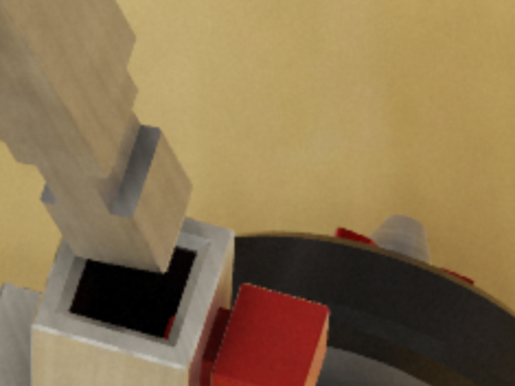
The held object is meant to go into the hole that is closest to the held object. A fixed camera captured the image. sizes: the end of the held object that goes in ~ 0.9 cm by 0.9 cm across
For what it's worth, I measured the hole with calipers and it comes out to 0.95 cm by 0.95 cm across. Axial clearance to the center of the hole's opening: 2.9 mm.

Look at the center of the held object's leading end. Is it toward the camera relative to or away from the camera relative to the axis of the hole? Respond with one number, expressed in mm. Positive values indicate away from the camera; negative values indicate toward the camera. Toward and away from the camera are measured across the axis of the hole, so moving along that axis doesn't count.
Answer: 2.5
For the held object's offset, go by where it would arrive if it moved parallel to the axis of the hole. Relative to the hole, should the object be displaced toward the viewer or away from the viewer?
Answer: Toward the viewer
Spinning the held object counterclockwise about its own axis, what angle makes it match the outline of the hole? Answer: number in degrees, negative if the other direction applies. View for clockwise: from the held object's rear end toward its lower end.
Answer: 1
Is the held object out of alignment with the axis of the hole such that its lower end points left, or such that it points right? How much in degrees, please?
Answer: right, 16 degrees
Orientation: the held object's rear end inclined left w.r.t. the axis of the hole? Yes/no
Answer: yes
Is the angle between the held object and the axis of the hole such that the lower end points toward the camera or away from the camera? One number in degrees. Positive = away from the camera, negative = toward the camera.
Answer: 1
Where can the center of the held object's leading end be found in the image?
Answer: (144, 237)
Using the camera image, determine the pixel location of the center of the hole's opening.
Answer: (133, 276)
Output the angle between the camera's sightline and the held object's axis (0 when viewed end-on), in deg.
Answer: 30 degrees
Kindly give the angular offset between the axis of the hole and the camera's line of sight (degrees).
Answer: 27 degrees
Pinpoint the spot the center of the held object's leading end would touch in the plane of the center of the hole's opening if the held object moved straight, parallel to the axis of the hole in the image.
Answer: (144, 252)
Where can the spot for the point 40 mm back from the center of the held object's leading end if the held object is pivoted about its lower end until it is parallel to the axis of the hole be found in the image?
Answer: (151, 22)
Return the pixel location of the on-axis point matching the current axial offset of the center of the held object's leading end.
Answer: (133, 262)
